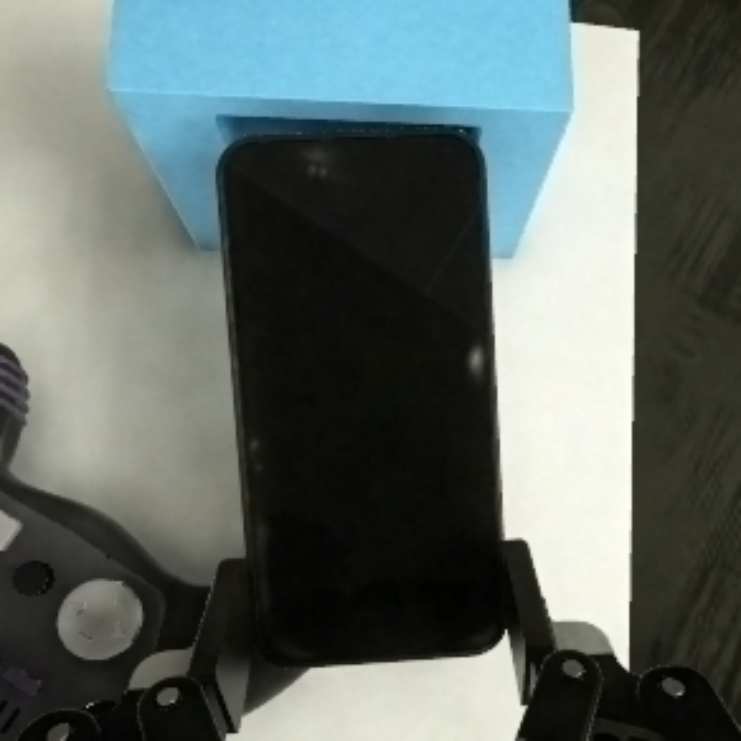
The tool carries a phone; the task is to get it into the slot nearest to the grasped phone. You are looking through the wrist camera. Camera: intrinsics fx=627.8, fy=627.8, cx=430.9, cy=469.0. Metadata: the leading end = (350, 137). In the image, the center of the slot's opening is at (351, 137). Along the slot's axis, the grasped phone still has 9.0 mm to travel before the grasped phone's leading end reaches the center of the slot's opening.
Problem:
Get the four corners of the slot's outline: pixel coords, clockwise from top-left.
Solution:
(213, 114), (482, 126), (475, 158), (226, 148)

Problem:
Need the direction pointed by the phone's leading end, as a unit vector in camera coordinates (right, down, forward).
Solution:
[-0.06, -1.00, -0.08]

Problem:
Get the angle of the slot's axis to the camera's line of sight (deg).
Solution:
53

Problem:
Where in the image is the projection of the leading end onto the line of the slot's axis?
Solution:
(351, 167)

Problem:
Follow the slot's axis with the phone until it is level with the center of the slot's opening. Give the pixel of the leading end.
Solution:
(351, 105)

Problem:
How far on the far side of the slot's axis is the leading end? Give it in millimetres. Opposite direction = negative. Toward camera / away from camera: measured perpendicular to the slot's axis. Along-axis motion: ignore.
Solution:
-12.0

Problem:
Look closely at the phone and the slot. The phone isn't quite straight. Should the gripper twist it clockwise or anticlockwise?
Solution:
clockwise

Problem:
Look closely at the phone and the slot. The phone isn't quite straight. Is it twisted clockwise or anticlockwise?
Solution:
anticlockwise

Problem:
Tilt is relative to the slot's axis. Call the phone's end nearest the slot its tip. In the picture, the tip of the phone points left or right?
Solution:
left

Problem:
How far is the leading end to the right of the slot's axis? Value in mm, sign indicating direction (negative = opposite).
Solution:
-0.2

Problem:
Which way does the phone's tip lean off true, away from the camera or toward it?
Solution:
Toward

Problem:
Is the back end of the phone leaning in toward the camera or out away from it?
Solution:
away
